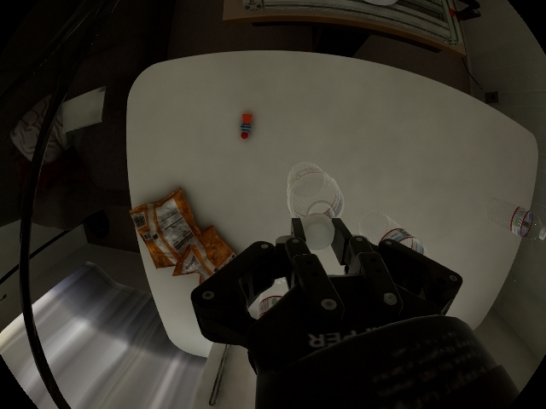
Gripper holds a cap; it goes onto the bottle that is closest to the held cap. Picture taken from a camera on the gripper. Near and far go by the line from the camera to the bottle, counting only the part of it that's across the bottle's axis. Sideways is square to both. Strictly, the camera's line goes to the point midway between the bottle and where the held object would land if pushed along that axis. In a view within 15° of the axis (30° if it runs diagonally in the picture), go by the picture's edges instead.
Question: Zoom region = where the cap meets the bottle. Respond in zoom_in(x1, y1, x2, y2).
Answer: zoom_in(260, 170, 360, 270)
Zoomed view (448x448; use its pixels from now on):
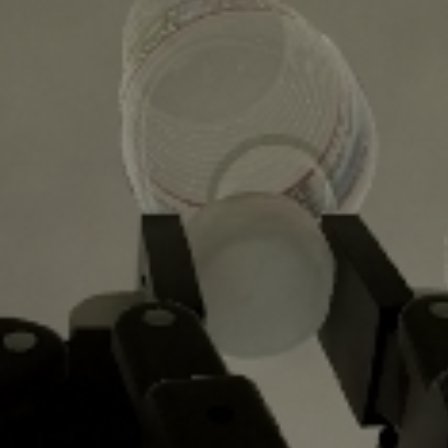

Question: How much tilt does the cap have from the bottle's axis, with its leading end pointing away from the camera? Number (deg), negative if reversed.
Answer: -4
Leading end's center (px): (248, 264)
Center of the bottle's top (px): (281, 217)
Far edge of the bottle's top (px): (301, 265)
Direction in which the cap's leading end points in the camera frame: [0.01, -0.33, 0.94]
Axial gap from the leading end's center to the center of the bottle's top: 18 mm
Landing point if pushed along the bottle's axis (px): (235, 227)
